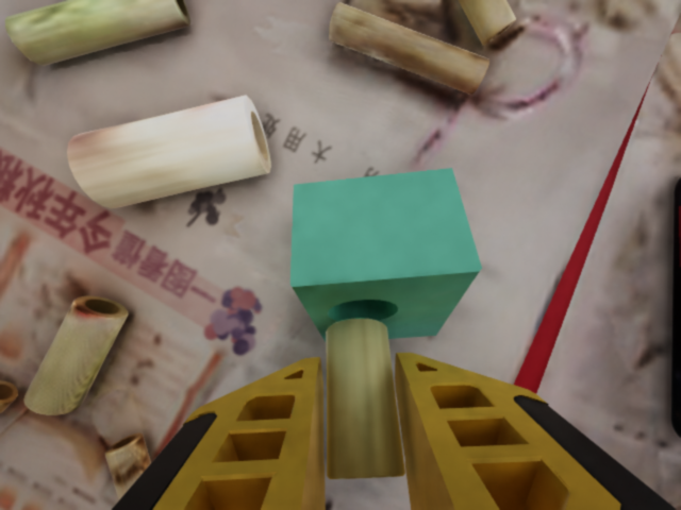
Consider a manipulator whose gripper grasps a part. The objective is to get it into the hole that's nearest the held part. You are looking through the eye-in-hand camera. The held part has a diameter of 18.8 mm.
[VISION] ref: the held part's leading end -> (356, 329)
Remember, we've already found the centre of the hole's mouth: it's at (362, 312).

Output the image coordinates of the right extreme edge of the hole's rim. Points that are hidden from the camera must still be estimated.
(398, 309)

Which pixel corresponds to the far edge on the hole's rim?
(363, 322)

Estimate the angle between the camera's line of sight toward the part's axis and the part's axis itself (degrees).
68.8°

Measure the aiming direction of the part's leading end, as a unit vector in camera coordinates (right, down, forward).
[-0.03, -0.82, 0.57]

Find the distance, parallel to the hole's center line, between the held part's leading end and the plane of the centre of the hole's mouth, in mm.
2 mm

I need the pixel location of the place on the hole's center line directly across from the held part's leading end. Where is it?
(363, 318)

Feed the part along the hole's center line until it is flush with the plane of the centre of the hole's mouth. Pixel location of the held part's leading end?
(356, 323)

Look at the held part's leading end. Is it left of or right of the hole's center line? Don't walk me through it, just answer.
Left

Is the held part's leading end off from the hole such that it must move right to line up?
Yes

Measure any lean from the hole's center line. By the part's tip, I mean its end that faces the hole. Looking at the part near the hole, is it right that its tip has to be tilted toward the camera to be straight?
Yes

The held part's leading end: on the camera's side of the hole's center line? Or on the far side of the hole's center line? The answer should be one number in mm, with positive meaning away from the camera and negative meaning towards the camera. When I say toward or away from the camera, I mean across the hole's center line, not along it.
+11

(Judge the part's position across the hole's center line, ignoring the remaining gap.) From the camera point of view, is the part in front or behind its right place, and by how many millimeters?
Behind, 11 mm
